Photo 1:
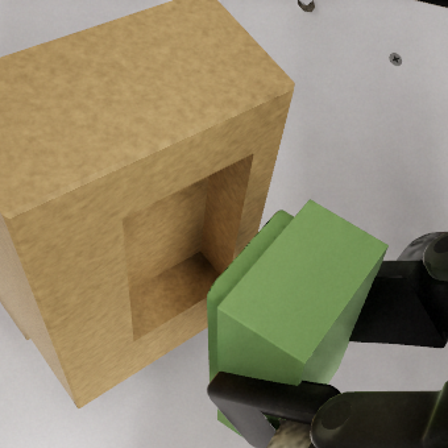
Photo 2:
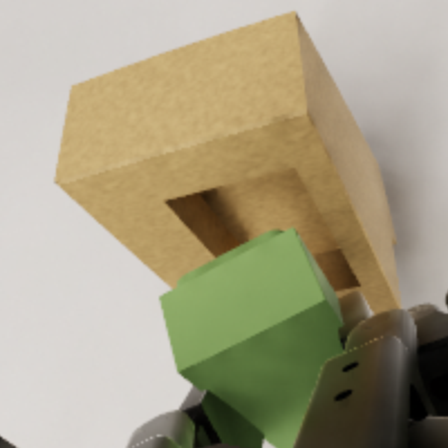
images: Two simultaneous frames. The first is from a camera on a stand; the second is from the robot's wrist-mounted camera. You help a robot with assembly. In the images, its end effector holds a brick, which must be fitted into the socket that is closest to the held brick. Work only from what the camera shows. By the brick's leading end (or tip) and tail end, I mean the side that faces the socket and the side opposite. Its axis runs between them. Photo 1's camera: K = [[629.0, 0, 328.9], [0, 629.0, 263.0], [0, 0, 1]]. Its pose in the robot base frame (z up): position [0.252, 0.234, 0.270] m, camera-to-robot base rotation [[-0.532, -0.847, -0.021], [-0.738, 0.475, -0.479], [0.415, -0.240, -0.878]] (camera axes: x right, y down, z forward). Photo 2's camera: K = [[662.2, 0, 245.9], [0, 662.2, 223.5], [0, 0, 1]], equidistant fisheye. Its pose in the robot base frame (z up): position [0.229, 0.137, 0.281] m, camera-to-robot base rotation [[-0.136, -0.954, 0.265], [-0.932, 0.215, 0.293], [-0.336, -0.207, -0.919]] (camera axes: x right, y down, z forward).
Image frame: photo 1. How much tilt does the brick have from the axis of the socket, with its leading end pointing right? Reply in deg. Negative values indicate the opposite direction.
-18
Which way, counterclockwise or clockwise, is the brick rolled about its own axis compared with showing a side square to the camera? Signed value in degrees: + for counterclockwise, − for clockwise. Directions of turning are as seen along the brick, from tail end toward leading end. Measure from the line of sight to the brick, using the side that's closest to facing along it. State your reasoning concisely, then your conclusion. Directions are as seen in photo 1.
Across its leading end, its midline runs from (207, 354) to (273, 274)
Square to the camera, that would run from (210, 359) to (272, 266)
So it's rolled about 24° clockwise
=> -24
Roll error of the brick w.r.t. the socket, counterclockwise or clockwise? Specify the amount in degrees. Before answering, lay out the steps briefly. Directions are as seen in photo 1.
Across its leading end, its midline runs from (207, 354) to (273, 274)
Matched to the socket, that would run from (207, 353) to (273, 274)
So it's rolled about 1° counterclockwise
=> counterclockwise, 1°
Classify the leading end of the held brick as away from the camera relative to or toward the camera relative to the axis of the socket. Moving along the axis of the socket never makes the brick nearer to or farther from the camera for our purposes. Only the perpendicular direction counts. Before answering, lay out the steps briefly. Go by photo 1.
Photo 1: leading end at (241, 312), socket at (186, 259)
Photo 2: leading end at (275, 314), socket at (274, 249)
Let g be the gap along the axis, d the offset away from photo 1's camera, and s the offset to the right in photo 1
s ≈ 2.5 mm
In photo 1 it looks 18.0 mm out along the axis: 0.92 g + 0.38 d = 18.0
In photo 2 it looks -0.8 mm across the axis (right is positive): 0.61 d + 0.79 s = -0.8
Solving: g = 21.4 mm, d = -4.5 mm
=> toward
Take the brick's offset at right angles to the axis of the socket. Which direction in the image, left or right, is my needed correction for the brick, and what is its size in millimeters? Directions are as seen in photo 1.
Left, 2.5 mm
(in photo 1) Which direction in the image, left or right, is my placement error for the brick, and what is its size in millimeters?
Right, 2.5 mm
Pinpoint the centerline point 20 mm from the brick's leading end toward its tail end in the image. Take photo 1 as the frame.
(311, 357)
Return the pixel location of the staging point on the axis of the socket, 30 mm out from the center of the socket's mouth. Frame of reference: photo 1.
(258, 349)
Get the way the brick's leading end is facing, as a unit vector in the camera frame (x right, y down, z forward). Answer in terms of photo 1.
[-0.84, -0.51, 0.17]
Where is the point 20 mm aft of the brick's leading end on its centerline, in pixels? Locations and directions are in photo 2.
(300, 381)
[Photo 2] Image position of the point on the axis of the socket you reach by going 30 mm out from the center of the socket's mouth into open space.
(280, 354)
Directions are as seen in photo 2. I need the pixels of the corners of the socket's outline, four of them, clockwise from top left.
(163, 201), (294, 167), (361, 286), (260, 306)
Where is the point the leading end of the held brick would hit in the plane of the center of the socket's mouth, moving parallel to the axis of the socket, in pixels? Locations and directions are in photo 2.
(271, 239)
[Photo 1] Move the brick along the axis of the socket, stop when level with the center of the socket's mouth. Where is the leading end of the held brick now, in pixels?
(190, 247)
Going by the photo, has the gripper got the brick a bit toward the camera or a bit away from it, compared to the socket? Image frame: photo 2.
A bit toward the camera, 5.1 mm.
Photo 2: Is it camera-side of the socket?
Yes.
